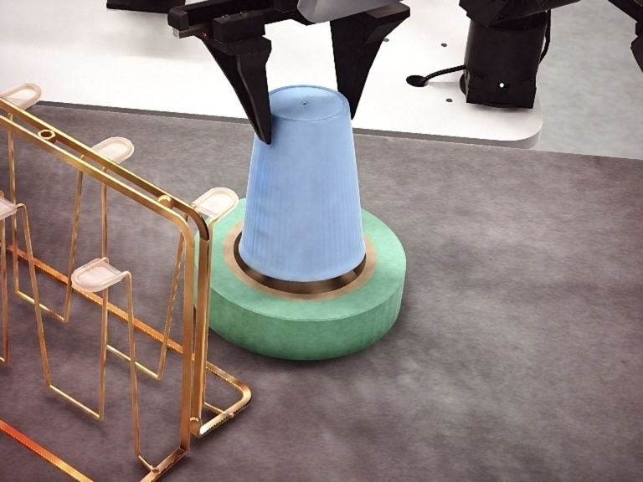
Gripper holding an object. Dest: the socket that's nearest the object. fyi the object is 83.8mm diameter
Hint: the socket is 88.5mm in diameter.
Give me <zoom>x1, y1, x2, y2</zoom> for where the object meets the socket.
<zoom>130, 40, 490, 400</zoom>
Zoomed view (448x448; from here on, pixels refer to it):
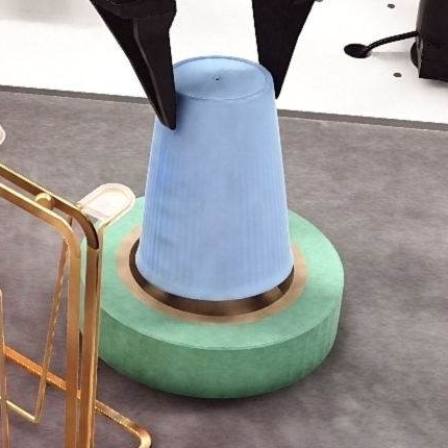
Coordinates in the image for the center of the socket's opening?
[211, 264]
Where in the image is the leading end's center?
[214, 260]
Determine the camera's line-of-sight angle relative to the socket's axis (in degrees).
53
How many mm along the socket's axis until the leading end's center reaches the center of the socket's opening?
6 mm
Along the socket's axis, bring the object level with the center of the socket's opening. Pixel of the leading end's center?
[213, 269]
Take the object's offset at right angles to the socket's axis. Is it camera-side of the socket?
Yes.
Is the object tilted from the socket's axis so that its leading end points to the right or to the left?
right
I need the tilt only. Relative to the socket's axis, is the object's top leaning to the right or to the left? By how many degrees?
4 degrees left
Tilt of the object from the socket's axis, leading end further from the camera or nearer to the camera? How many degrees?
6 degrees nearer
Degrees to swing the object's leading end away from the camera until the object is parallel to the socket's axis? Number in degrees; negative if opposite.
+6
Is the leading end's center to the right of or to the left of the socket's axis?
right
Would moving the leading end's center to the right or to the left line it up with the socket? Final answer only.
left
